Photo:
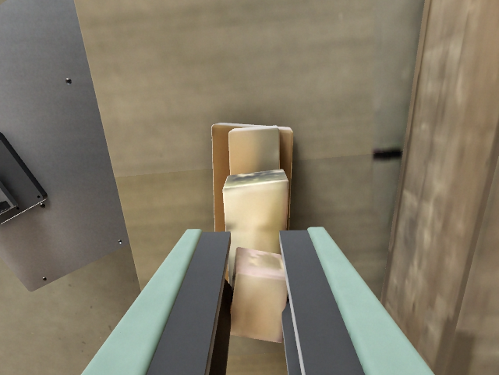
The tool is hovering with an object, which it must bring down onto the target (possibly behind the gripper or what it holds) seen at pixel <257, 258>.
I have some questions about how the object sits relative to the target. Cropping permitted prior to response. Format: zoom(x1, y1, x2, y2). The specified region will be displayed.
zoom(110, 95, 390, 375)
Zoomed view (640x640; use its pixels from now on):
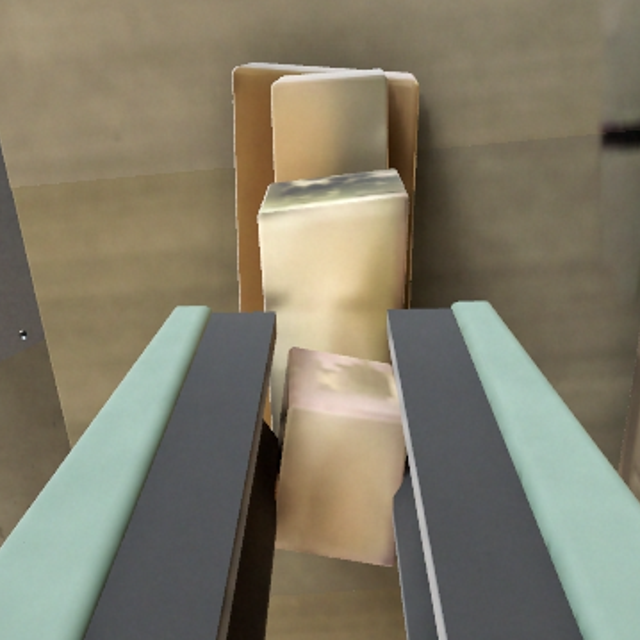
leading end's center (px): (337, 423)
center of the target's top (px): (338, 373)
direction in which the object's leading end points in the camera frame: [0.02, -0.28, 0.96]
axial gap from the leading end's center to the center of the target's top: 0.3 cm
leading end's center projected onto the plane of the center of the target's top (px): (337, 410)
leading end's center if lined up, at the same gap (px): (338, 385)

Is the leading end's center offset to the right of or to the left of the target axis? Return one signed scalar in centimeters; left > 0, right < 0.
0.0

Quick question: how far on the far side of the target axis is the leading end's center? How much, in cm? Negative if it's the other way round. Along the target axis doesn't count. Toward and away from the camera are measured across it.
0.6
